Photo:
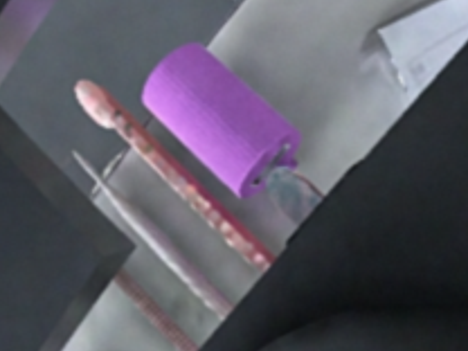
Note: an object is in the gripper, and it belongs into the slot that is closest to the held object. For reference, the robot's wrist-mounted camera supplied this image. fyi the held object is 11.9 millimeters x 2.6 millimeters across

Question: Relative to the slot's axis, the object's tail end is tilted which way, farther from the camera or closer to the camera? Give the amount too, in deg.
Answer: 0 degrees
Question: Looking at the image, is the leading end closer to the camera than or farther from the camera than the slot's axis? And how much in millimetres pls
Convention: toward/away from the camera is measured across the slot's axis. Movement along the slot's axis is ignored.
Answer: closer, 5.1 mm
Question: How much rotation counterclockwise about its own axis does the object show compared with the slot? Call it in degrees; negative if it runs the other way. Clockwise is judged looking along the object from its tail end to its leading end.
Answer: 12
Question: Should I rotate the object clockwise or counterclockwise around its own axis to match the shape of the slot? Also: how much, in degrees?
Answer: clockwise, 12 degrees
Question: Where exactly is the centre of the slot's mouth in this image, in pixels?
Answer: (270, 165)
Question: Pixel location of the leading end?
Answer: (269, 172)
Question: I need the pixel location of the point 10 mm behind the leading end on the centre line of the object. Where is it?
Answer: (295, 196)
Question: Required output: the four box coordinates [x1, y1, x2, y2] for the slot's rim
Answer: [251, 145, 289, 185]
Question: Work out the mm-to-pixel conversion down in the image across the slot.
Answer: 3.6
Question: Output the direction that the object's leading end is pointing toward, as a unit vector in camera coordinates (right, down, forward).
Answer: [-0.72, -0.68, 0.14]
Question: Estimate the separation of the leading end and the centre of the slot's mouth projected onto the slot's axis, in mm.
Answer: 2.5 mm
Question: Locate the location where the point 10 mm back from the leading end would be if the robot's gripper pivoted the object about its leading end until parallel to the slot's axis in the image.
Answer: (295, 196)
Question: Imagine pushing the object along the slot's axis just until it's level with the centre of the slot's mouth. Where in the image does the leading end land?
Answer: (262, 166)
